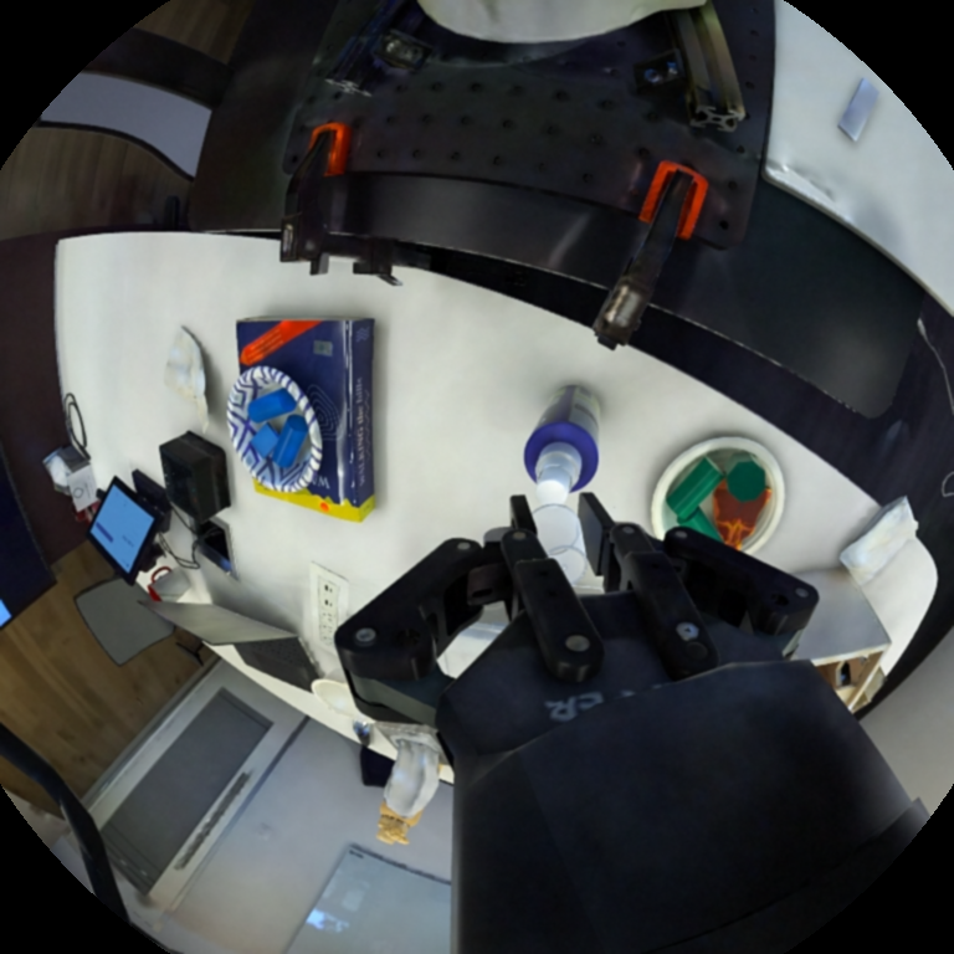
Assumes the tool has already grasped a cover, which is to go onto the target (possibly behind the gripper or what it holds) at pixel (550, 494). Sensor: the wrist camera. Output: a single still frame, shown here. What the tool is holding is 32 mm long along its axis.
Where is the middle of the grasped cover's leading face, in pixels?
(551, 530)

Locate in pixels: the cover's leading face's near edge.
(558, 503)

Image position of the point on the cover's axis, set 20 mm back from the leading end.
(558, 552)

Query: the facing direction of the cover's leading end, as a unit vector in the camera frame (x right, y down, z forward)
[0.03, -0.33, 0.94]

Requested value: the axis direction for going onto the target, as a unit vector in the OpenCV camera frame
[0.29, -0.41, 0.87]

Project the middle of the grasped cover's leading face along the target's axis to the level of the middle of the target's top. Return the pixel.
(561, 490)

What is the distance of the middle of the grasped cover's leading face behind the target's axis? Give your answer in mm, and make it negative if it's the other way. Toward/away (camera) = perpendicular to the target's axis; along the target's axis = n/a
-3.9

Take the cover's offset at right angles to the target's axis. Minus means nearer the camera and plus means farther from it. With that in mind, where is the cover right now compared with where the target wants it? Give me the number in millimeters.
-3.9 mm

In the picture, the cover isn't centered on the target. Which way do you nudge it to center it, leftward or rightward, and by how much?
Leftward, 4.9 mm

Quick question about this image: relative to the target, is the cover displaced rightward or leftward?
It's displaced rightward.

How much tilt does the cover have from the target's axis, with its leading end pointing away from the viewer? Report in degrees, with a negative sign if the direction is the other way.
+8

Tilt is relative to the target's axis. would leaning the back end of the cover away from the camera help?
yes
